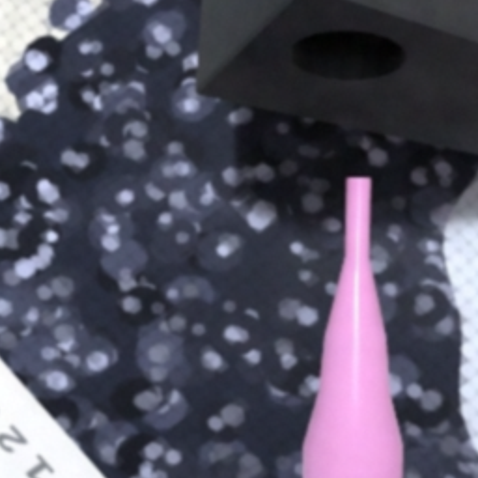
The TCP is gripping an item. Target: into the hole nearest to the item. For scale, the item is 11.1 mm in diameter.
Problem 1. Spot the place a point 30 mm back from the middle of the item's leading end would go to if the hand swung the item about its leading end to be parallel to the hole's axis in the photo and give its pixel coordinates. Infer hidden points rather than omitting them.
x=349, y=451

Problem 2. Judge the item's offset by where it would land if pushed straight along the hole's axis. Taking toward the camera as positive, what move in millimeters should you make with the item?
3.1 mm

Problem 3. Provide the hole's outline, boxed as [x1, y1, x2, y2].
[289, 30, 405, 80]

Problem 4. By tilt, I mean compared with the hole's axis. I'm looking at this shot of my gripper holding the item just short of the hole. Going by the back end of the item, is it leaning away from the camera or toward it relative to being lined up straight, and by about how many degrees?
Away from the camera, 6°

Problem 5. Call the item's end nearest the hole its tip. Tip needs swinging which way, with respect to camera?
Away from the camera.

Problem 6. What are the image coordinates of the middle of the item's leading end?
x=358, y=178

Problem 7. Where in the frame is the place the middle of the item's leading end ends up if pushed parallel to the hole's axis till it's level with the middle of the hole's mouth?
x=362, y=68

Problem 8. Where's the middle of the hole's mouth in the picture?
x=347, y=57

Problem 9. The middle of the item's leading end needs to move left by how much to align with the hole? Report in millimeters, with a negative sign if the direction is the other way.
1.7

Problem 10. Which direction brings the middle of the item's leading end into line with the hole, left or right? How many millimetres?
Left, 1.7 mm

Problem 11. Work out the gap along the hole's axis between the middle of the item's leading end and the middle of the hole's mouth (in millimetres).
13.3 mm

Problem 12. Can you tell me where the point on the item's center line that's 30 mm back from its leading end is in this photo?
x=353, y=445

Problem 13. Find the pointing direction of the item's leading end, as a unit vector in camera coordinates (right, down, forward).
[0.02, -1.00, 0.05]
